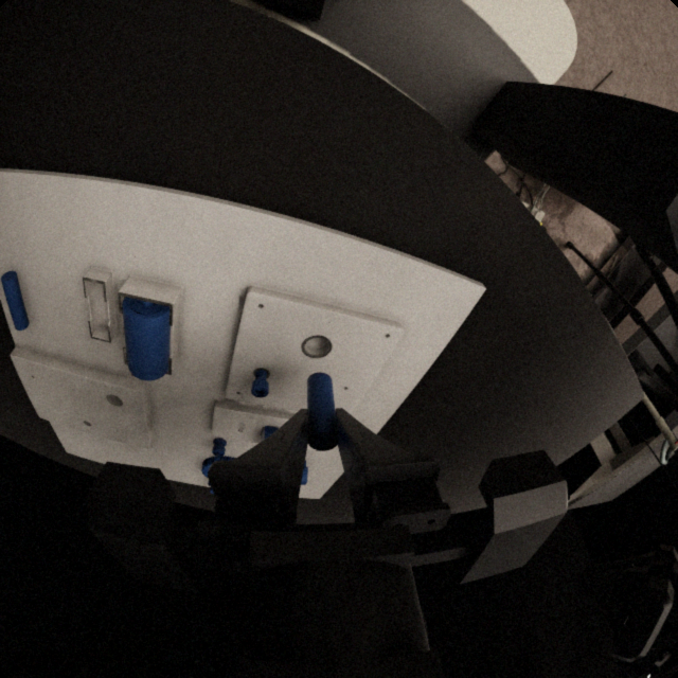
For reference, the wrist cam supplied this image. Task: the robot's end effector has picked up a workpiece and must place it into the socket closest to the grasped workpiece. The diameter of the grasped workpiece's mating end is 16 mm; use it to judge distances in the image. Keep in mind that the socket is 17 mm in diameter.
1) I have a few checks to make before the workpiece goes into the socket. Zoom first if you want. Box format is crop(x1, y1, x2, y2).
crop(200, 300, 380, 480)
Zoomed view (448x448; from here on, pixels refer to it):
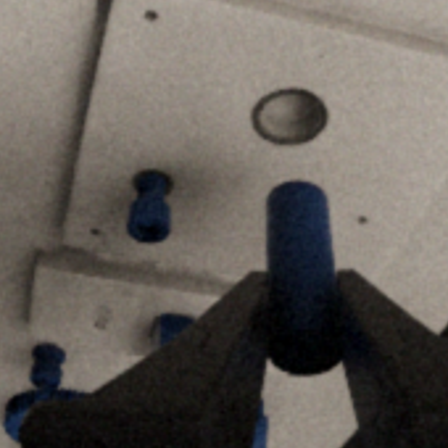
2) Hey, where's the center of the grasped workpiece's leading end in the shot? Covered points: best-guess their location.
(296, 203)
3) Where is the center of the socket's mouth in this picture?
(289, 117)
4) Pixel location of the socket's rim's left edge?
(259, 119)
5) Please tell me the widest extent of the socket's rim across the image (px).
60 px
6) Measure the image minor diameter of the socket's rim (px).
44 px
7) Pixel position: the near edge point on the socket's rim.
(287, 94)
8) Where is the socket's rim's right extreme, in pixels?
(319, 115)
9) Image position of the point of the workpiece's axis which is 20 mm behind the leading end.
(299, 258)
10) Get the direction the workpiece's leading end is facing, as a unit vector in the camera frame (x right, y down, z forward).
[-0.08, -0.55, 0.83]
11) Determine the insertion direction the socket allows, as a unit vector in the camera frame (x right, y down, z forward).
[-0.10, -0.66, 0.74]
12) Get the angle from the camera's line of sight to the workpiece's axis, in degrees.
41°
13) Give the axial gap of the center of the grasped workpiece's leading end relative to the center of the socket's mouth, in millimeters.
32.5 mm
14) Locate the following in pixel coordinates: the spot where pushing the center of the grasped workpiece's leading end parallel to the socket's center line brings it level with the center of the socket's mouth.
(290, 116)
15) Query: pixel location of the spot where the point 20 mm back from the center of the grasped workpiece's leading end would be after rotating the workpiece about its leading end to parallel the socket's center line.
(302, 265)
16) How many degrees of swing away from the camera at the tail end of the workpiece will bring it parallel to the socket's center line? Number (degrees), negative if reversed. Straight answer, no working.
8
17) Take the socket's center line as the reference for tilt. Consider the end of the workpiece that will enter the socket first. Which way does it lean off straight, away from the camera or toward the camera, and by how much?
Away from the camera, 8°
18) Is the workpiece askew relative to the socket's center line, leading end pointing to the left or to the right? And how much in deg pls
Right, 1°
